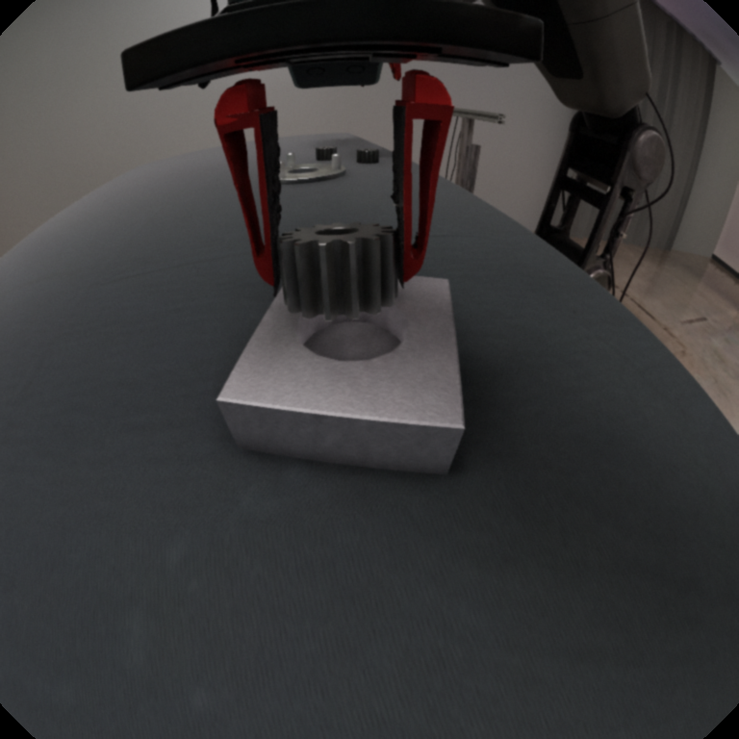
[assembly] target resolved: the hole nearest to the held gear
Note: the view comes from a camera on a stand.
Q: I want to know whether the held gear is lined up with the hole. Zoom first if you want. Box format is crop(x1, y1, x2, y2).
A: crop(190, 170, 460, 440)
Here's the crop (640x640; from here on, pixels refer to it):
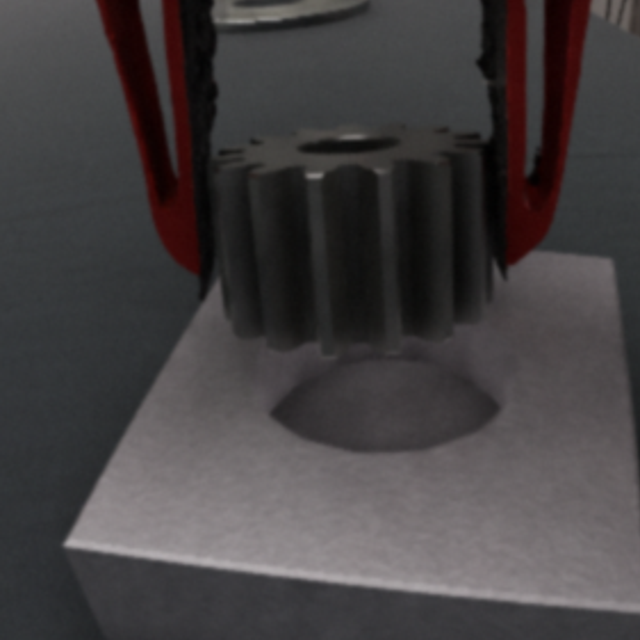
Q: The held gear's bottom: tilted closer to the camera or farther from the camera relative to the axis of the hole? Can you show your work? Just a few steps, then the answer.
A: If it were straight, the held gear would be seen about 58° from end-on
It's seen about 69° from end-on
Its tail end leans 69 - 58 = 11° farther from the camera, so its bottom points closer to the camera
=> closer
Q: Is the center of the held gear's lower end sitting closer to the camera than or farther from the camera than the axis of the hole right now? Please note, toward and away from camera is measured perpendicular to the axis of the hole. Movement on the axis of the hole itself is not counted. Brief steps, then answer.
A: Bottom at (358, 303), hole at (384, 363)
Gap along the axis ≈ 12.9 mm
Pushed straight in, it lands at (361, 368)
Its miss has a component of 4.5 px closer to the camera
Scale that way ≈ 3.49 px/mm
Offset = 4.5 / 3.49 = 1.3 mm
=> closer
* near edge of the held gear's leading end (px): (357, 359)
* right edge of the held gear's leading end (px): (491, 297)
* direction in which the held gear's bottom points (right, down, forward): [0.03, 0.84, 0.54]
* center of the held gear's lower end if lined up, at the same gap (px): (383, 298)
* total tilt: 11 degrees
